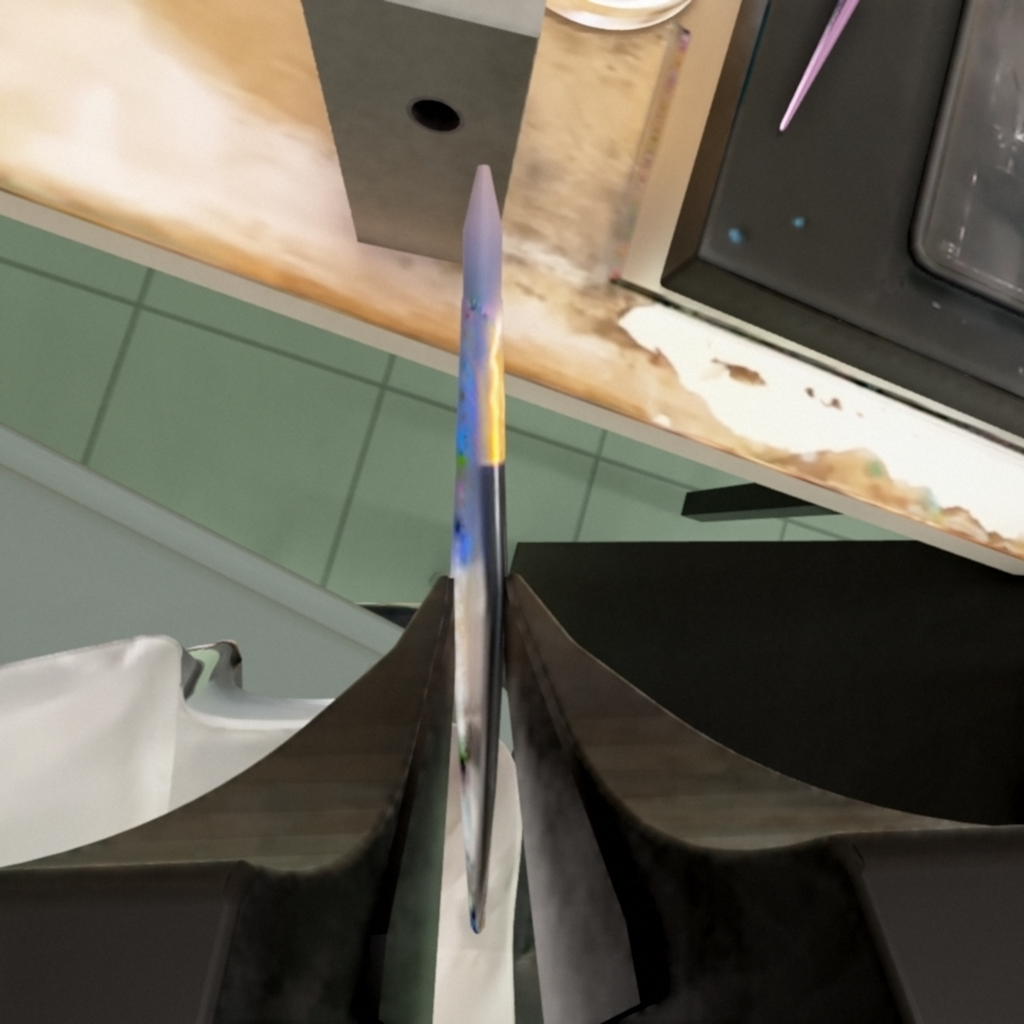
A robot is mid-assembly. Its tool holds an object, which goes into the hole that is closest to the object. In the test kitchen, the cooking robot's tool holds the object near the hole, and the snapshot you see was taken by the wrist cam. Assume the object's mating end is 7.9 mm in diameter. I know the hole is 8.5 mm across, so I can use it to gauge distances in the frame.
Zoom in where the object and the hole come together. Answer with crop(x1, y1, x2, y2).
crop(300, 10, 660, 370)
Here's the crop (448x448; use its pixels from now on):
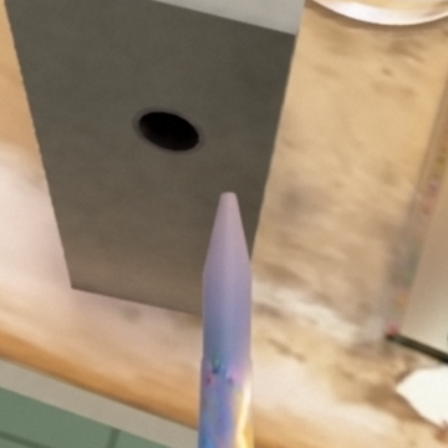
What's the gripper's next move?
Swing the object's rear end 11° left and 13° toward the camera, pivoting on its leading end. Move the object 9 mm left and 4 mm away from the camera. Then guide it straight in.
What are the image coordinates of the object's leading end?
(228, 194)
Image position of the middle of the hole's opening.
(168, 132)
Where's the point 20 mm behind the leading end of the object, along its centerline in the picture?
(227, 348)
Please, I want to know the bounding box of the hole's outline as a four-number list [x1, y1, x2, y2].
[138, 111, 199, 151]
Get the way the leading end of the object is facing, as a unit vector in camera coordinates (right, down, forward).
[0.02, -0.98, -0.18]
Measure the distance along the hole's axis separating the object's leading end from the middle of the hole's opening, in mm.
9 mm
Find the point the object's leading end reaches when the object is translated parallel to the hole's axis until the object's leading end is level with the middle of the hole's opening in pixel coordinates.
(239, 134)
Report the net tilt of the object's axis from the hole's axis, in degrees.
17°
